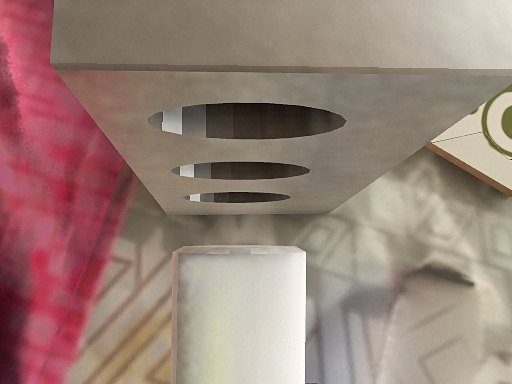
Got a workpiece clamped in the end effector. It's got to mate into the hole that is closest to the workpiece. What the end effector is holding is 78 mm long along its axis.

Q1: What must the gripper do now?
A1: Tilt the workpiece's rear end 10° closer to the camera, pivoting on its leading end. Move the workpiece 2.4 mm closer to the camera. Then slide it straight in.
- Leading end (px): (240, 245)
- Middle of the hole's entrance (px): (241, 171)
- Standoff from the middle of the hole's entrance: 13.8 mm
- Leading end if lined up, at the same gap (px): (242, 243)
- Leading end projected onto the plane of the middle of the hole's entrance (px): (239, 174)
